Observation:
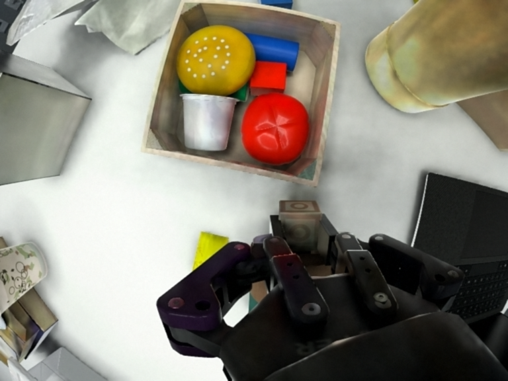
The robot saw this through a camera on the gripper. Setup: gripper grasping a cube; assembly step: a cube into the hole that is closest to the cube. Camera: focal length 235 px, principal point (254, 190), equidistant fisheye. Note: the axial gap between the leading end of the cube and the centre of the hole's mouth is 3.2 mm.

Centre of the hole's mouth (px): (296, 245)
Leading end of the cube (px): (297, 242)
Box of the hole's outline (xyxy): [276, 238, 320, 253]
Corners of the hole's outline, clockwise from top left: (276, 238), (312, 239), (320, 253), (278, 253)
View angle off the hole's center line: 69°
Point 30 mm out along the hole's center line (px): (299, 207)
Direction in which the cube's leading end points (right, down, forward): [0.02, 0.97, 0.25]
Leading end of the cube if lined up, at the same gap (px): (296, 242)
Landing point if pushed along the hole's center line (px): (297, 246)
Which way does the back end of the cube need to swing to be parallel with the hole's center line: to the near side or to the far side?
Far side
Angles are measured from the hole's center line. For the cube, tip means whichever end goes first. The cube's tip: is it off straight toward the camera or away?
Away, by 7°.
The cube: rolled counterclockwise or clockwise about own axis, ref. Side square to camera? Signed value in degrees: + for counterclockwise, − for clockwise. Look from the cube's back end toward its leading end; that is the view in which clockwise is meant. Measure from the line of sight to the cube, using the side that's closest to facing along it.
4
